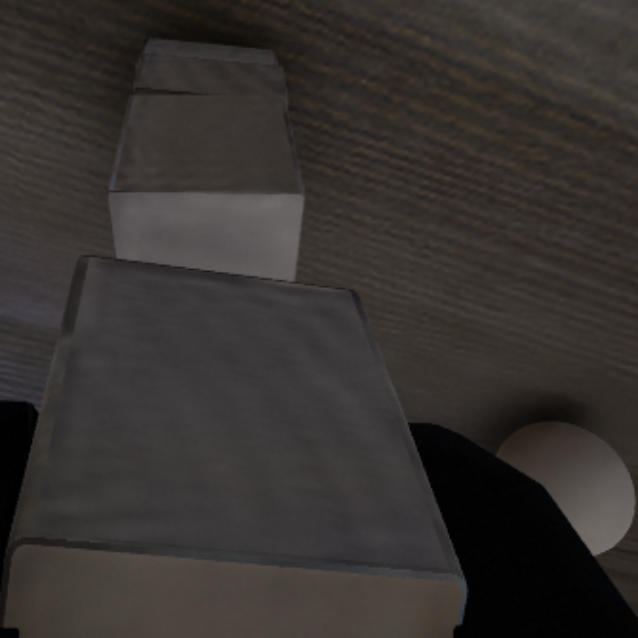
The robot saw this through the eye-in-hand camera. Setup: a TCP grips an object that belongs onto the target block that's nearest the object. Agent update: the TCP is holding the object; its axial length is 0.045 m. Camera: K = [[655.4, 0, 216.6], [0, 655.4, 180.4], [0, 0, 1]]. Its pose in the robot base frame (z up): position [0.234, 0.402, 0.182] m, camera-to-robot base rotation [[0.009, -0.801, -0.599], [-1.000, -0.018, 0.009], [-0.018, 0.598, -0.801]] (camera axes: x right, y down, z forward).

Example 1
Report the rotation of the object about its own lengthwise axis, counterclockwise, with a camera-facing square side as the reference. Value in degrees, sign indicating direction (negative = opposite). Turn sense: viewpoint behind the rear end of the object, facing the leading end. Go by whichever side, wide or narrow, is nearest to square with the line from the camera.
-5

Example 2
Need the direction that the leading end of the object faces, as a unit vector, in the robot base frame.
[-0.19, 0.01, -0.98]

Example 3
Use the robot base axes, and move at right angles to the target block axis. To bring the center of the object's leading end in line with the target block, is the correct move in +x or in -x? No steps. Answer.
-x

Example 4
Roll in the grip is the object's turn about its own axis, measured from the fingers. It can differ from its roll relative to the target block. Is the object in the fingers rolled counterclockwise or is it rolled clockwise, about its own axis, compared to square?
Clockwise

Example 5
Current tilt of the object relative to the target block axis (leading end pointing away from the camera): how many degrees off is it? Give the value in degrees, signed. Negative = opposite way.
+11

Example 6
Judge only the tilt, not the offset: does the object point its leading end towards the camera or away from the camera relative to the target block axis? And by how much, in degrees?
11 degrees away

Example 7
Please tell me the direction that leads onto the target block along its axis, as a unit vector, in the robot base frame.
[0.00, 0.00, -1.00]

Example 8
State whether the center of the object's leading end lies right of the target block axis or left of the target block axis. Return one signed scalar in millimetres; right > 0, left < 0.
0

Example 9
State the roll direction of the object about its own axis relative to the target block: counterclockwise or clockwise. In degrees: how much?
7 degrees clockwise

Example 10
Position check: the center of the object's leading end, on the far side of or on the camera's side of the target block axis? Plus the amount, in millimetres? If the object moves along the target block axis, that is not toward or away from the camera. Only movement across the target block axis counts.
12 mm to the camera's side

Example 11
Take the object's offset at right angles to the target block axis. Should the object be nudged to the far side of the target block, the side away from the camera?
Yes

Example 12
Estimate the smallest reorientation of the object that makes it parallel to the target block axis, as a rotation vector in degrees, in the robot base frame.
[0, -11, 0]

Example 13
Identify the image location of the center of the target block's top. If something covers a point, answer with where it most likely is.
(206,261)

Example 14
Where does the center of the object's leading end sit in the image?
(205,375)

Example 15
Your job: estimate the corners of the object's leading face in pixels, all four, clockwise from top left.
(78,250), (364,282), (311,478), (70,455)

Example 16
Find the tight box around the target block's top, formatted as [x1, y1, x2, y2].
[104, 190, 307, 321]

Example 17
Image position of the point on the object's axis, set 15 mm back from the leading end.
(201,486)

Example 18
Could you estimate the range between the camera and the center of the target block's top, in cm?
10.9 cm

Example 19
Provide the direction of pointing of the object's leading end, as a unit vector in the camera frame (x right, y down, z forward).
[0.01, -0.44, 0.90]

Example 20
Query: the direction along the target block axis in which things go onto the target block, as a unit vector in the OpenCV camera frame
[0.02, -0.60, 0.80]

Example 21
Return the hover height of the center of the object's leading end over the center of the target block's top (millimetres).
31

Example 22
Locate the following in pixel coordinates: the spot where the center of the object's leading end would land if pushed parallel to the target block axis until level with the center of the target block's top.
(212,204)

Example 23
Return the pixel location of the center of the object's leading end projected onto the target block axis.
(199,434)
